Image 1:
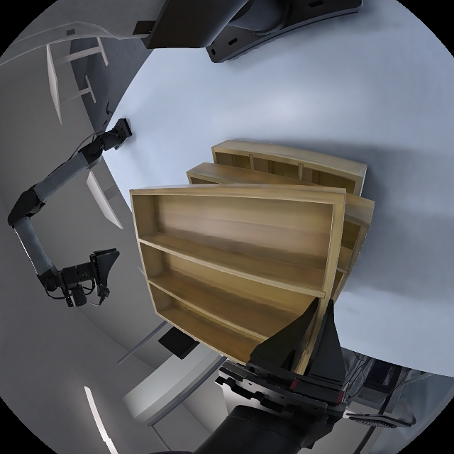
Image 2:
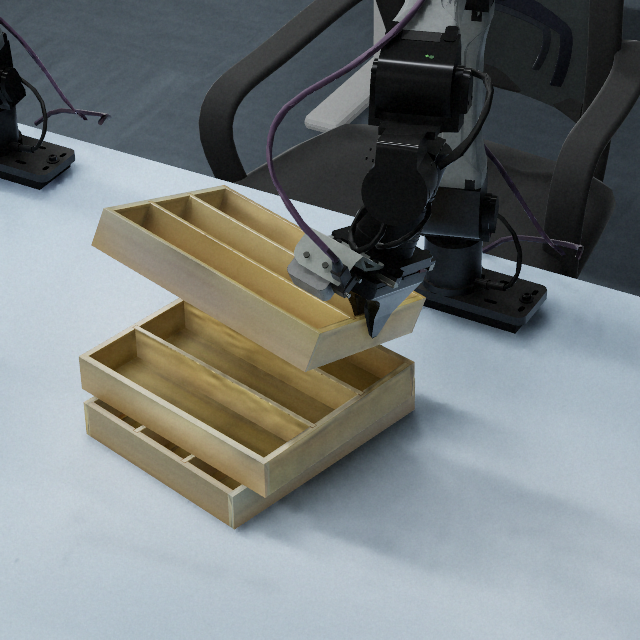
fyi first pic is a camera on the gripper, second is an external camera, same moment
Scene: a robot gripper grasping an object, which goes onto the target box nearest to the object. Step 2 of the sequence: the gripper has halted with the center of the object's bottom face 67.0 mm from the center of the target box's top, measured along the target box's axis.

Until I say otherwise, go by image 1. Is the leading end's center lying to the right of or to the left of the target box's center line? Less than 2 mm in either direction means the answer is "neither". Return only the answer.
left
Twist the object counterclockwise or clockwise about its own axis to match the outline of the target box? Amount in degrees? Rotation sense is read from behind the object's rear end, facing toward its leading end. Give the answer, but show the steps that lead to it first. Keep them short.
Across its leading end, its midline runs from (217, 183) to (227, 332)
Matched to the target box, that would run from (230, 184) to (218, 327)
So it's rolled about 9° counterclockwise
So: 9° clockwise
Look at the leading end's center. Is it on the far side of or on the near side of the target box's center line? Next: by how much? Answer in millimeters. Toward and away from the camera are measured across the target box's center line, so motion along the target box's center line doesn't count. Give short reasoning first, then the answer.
Image 1: leading end at (223, 272), target box at (260, 252)
Image 2: leading end at (255, 290), target box at (246, 359)
Let g be the gap along the axis, d the offset away from image 1's camera, and s the offset to the right in image 1
s ≈ -16.9 mm
In image 1 it looks 47.9 mm out along the axis: 0.85 g + 0.53 d + 0.02 s = 47.9
In image 2 it looks 11.5 mm across the axis (right is positive): -0.97 d + 0.22 s = 11.5
Solving: g = 66.5 mm, d = -15.7 mm
So: 15.7 mm to the near side
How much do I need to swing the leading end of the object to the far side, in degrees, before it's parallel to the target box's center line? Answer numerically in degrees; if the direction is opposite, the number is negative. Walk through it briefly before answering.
If it were straight, the object would be seen about 69° from end-on
It's seen about 47° from end-on
Its rear end leans 69 - 47 = 22° to the near side, so its leading end points to the far side
So: -22
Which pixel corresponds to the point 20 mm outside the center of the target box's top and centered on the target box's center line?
(252, 261)
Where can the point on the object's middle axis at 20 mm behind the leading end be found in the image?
(213, 280)
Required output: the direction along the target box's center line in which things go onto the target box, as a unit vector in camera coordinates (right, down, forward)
[0.65, -0.56, 0.51]
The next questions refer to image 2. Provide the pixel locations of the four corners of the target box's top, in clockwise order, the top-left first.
(77, 356), (230, 267), (415, 361), (264, 464)
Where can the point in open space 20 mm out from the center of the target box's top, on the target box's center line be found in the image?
(245, 342)
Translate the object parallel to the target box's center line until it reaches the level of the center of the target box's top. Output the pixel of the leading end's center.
(257, 346)
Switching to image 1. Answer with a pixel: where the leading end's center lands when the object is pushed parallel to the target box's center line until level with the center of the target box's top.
(255, 240)
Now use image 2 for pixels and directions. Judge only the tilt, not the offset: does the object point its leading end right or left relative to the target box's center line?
left
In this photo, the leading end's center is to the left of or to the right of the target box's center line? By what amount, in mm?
11.5 mm right
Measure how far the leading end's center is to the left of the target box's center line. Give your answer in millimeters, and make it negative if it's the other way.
-11.5
